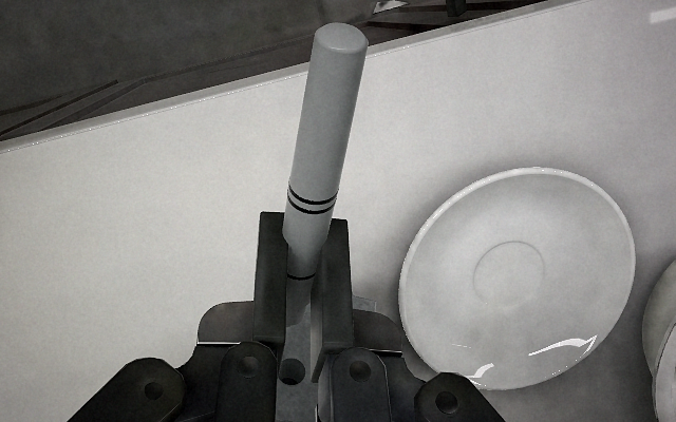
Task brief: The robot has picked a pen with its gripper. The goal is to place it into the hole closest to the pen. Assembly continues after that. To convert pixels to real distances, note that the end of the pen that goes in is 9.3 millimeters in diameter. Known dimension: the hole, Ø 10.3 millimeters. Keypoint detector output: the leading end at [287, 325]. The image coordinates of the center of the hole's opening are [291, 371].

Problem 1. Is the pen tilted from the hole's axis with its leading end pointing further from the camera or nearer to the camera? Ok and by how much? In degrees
Nearer, 2.1°
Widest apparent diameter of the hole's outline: 29 px
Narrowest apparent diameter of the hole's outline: 27 px
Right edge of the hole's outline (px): [305, 374]
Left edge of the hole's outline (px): [277, 368]
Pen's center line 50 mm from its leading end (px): [305, 220]
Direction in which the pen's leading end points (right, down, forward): [-0.15, 0.67, 0.73]
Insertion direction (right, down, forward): [-0.16, 0.64, 0.75]
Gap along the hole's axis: 33.3 mm
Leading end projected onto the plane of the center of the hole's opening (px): [279, 370]
